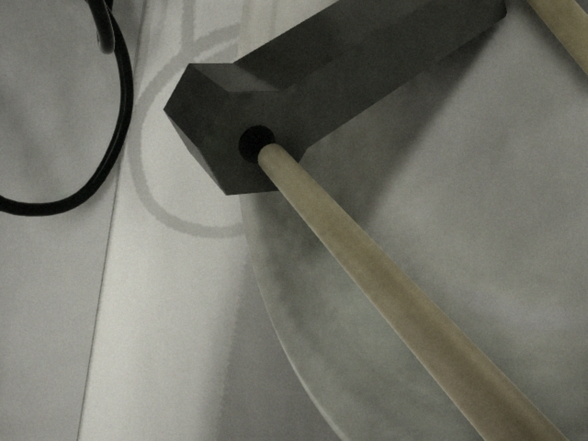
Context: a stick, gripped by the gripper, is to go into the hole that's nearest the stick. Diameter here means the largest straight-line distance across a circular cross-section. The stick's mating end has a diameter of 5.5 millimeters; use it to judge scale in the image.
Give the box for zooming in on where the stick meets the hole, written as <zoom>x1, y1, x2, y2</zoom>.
<zoom>210, 90, 340, 220</zoom>
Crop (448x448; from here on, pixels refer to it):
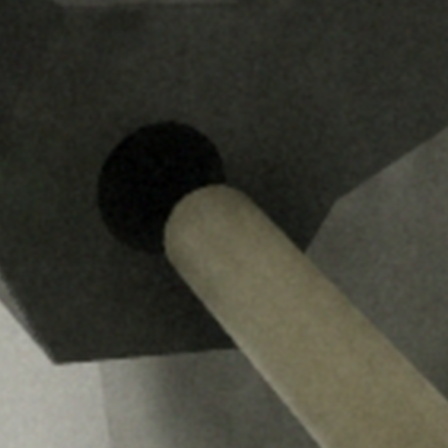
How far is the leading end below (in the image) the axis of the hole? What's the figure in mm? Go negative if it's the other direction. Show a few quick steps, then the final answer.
Leading end at [210, 230], hole at [162, 188]
Gap along the axis ≈ 1.2 mm
Pushed straight in, it lands at [201, 223]
Its miss has a component of 40.5 px toward the bottom of the picture
Scale that way ≈ 17.55 px/mm
Offset = 40.5 / 17.55 = 2.3 mm
=> 2.3
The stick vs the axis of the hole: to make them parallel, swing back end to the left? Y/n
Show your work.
Leading end at [210, 230]
20 mm back along its center line: [338, 375]
If it were straight, that would be at [364, 362]
The difference has a component of 25.8 px to the left
At about 19.82 px/mm, that's 25.8 / 19.82 = 1.3 mm
Its back end leans asin(1.3 / 20) = 4° that way, so its leading end points to the right
=> no
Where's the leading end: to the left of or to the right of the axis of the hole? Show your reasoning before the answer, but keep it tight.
Leading end at [210, 230], hole at [162, 188]
Gap along the axis ≈ 1.2 mm
Pushed straight in, it lands at [201, 223]
Its miss has a component of 39.3 px to the right
Scale that way ≈ 17.41 px/mm
Offset = 39.3 / 17.41 = 2.3 mm
=> right
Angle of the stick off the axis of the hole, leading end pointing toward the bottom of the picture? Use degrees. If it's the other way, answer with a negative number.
-1
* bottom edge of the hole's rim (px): [163, 253]
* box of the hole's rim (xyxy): [97, 121, 225, 253]
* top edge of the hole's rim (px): [160, 121]
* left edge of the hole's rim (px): [96, 197]
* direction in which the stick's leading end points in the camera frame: [-0.33, -0.42, 0.84]
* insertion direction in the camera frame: [-0.39, -0.39, 0.83]
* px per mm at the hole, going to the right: 17.6
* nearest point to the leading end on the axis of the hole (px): [169, 195]
